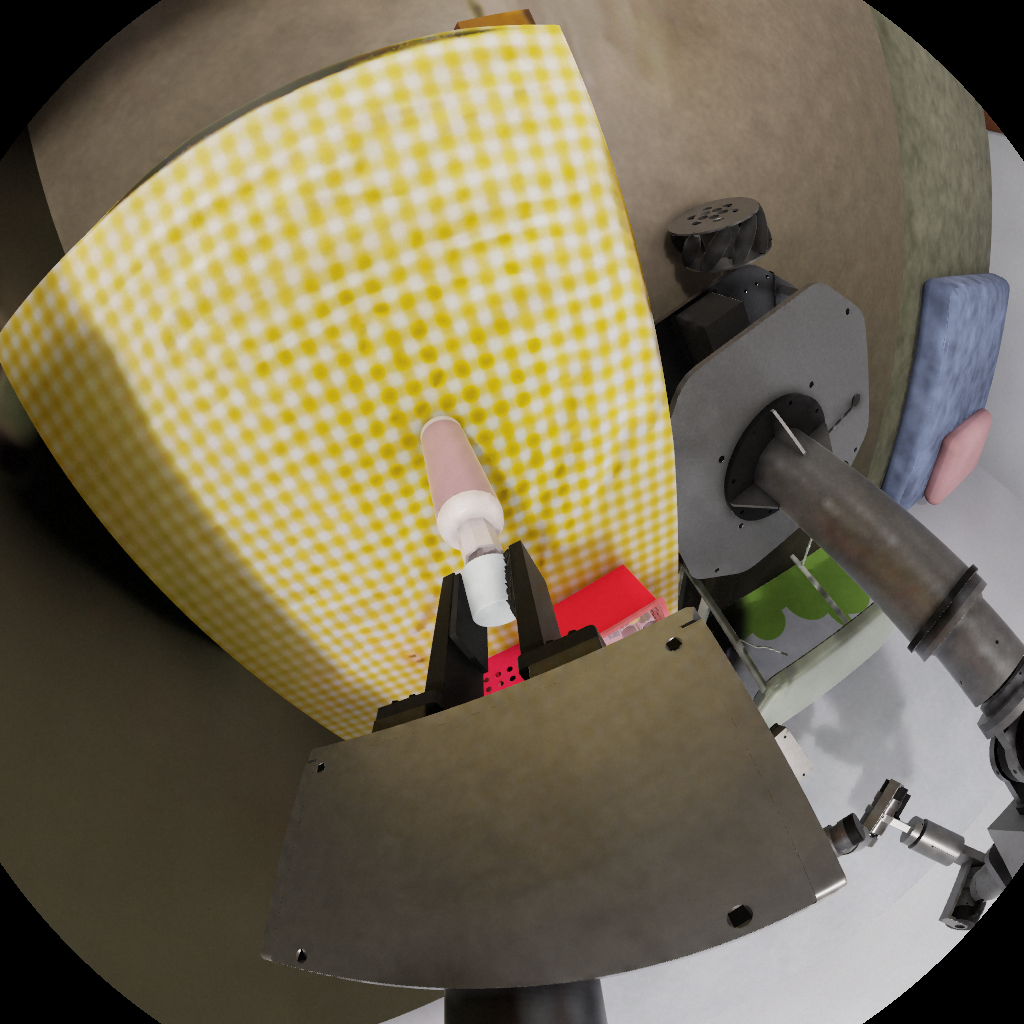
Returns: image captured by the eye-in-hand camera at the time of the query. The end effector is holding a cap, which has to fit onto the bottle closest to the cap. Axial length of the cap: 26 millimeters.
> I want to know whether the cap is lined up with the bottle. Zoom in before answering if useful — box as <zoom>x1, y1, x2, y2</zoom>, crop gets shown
<zoom>410, 500, 540, 630</zoom>
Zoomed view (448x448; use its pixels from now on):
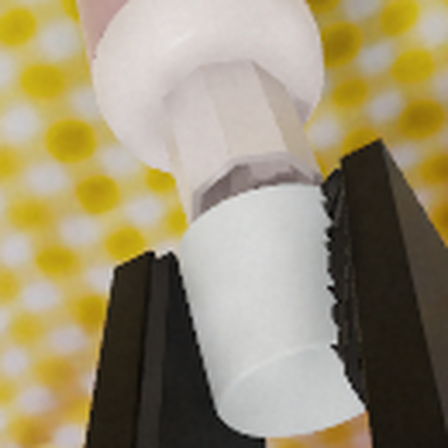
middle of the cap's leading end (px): (265, 236)
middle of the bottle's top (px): (256, 204)
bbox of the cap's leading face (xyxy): [177, 182, 352, 287]
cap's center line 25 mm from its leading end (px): (310, 388)
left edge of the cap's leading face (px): (179, 262)
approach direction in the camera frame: [-0.27, -0.57, 0.77]
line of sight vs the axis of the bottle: 44°
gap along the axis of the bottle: 4.2 mm
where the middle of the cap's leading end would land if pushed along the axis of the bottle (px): (258, 217)
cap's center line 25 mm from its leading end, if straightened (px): (310, 364)
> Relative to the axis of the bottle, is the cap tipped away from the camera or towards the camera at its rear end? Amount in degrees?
away, 13°
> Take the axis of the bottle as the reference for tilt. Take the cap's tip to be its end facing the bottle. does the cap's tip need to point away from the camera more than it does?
yes
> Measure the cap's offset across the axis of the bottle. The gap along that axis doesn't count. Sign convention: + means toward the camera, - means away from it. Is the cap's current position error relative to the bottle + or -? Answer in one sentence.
The error is -.
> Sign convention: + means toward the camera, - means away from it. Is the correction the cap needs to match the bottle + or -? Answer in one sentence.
The correction is +.
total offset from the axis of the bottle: 2.5 mm
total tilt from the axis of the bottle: 13°
